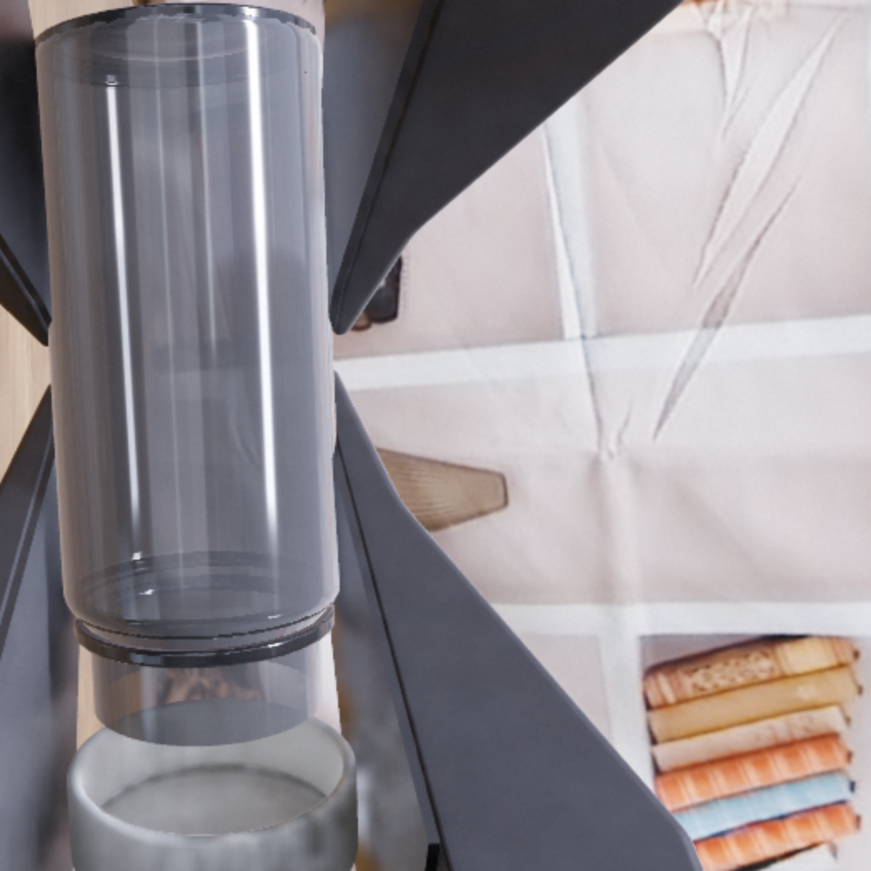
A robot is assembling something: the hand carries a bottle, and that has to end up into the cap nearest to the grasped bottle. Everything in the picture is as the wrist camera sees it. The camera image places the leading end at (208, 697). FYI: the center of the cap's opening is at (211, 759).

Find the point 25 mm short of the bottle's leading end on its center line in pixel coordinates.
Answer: (199, 511)
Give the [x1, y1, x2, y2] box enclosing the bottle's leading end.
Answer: [94, 657, 323, 746]
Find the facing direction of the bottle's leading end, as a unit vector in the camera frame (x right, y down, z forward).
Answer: [0.05, 1.00, 0.08]
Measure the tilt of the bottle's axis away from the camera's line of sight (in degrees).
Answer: 69
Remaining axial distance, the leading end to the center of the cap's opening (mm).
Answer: 3.6 mm
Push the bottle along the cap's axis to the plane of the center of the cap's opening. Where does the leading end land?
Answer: (209, 722)
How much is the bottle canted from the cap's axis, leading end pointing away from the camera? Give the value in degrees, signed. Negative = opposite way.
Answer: -3
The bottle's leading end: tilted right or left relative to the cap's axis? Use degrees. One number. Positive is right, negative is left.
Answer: 0
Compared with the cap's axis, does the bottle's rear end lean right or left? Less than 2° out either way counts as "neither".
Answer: neither
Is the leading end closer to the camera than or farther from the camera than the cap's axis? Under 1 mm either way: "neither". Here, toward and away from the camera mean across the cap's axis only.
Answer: farther
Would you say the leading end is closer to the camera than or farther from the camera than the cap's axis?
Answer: farther
